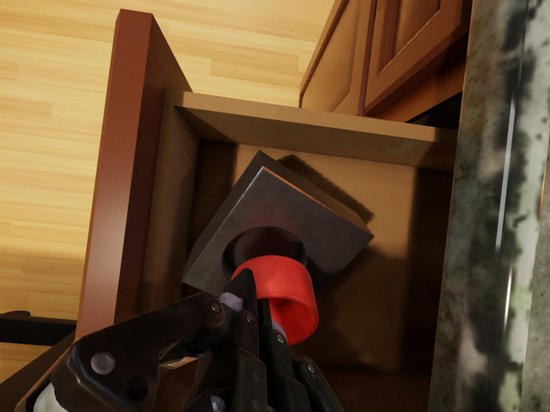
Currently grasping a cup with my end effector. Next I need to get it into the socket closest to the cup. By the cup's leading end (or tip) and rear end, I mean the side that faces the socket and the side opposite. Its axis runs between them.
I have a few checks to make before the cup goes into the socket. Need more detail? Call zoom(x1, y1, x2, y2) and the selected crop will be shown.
zoom(180, 180, 330, 330)
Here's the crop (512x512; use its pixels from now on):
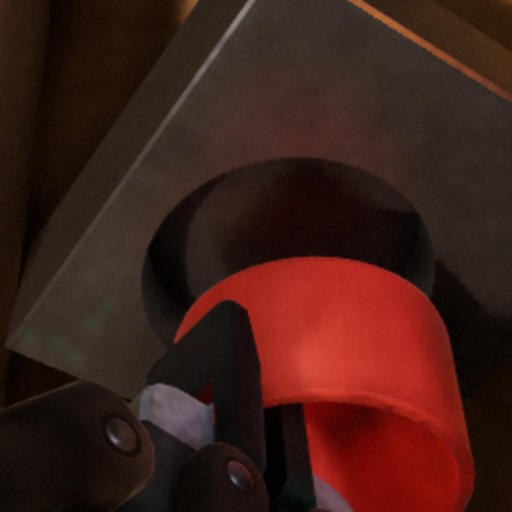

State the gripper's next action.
Tilt the cup's rear end 5 degrees right and 8 degrees closer to the camera, pivoting on its leading end. Shift the cup 2.4 mm left and 7.6 mm closer to the camera. Then push it straight in.
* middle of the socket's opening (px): (290, 283)
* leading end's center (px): (311, 343)
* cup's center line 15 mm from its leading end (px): (313, 410)
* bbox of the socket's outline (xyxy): [141, 157, 434, 393]
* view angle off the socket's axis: 39 degrees
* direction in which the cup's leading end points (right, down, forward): [-0.03, -0.59, 0.81]
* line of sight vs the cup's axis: 51 degrees
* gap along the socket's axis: 9.2 mm
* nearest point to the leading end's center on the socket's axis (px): (294, 314)
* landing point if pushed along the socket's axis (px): (306, 311)
